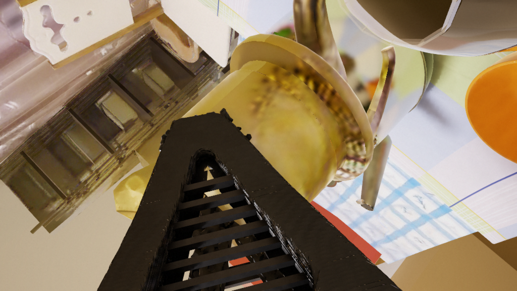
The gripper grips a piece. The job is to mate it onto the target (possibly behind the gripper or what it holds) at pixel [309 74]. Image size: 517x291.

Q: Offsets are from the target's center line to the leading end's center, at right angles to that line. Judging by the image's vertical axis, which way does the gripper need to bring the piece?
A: Up
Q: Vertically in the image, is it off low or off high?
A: Low
